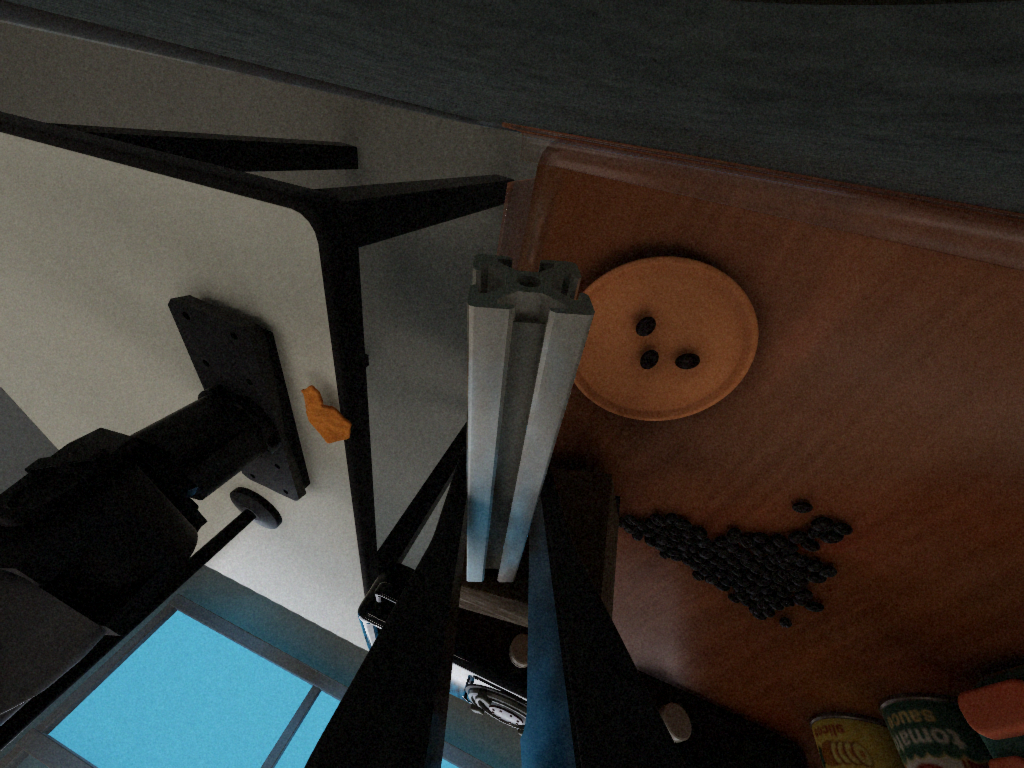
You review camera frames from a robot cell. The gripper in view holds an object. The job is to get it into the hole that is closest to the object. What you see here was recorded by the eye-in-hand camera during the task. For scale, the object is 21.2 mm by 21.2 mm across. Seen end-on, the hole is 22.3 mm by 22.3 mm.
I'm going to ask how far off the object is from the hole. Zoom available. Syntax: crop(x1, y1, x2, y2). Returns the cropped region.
crop(370, 460, 590, 680)
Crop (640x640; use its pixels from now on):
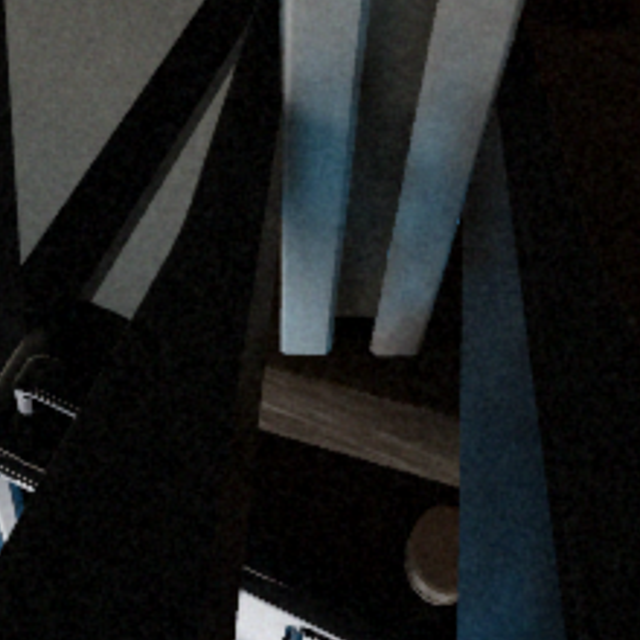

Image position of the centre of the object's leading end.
(352, 279)

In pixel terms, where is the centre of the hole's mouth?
(377, 266)

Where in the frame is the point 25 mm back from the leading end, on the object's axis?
(362, 210)

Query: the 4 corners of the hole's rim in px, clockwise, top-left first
(338, 189), (458, 210), (421, 355), (292, 324)

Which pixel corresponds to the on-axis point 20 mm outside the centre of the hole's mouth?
(338, 210)

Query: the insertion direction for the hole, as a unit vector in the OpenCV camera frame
[0.27, 0.73, 0.63]

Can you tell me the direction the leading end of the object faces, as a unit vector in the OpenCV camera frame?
[-0.09, 0.73, 0.68]

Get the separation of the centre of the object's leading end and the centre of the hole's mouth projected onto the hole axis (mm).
6

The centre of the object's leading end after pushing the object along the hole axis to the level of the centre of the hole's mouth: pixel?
(364, 294)

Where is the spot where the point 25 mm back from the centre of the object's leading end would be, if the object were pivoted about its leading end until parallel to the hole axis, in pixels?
(297, 206)

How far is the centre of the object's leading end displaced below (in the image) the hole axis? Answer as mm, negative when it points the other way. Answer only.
4

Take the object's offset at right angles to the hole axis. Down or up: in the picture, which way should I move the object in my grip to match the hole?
up

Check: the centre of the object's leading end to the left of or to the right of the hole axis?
Left

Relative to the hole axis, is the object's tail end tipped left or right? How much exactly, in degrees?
21° right

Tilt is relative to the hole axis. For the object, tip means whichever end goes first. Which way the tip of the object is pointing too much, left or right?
It points too much to the left.

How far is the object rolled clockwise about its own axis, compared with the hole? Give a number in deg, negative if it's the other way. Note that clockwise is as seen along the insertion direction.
-18

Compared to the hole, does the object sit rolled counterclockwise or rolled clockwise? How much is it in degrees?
18° counterclockwise
